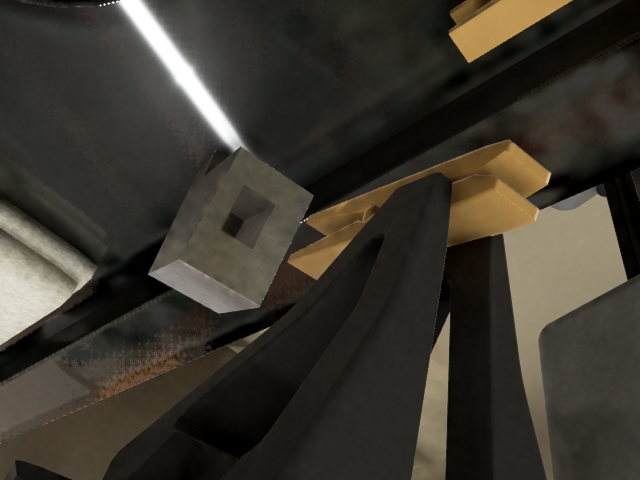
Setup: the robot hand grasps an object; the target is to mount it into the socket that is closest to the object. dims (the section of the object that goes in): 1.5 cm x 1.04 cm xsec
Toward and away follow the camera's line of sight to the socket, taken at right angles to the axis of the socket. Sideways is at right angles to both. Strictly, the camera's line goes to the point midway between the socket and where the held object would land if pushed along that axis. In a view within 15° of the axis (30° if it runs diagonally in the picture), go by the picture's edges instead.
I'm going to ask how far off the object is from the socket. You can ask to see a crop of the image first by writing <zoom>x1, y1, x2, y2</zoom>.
<zoom>160, 120, 410, 370</zoom>
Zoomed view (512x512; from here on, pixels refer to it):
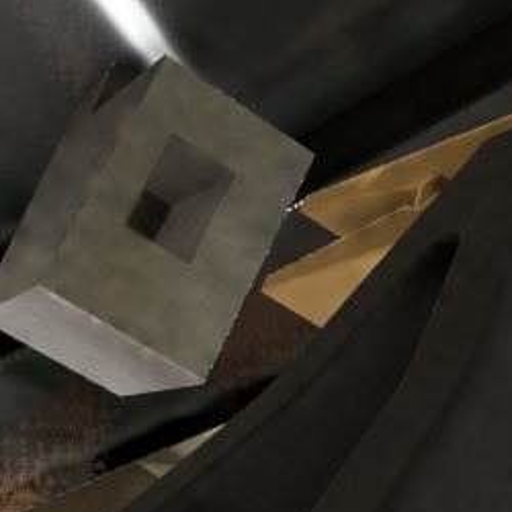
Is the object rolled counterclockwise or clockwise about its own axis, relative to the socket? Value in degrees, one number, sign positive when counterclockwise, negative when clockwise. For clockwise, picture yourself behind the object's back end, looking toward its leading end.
0
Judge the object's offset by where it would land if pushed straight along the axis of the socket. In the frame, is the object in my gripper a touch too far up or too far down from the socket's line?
down
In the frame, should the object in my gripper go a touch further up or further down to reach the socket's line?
up
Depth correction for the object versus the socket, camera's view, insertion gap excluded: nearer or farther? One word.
nearer
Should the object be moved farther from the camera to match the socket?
No
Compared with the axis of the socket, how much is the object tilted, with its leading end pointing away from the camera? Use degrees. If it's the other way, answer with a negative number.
0
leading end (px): (314, 262)
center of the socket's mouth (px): (181, 198)
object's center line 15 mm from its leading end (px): (367, 245)
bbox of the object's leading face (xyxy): [260, 196, 365, 328]
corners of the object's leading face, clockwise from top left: (305, 196), (365, 235), (323, 328), (260, 291)
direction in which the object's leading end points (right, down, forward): [-0.45, 0.15, 0.88]
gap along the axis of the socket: 16 mm
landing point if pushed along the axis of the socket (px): (264, 277)
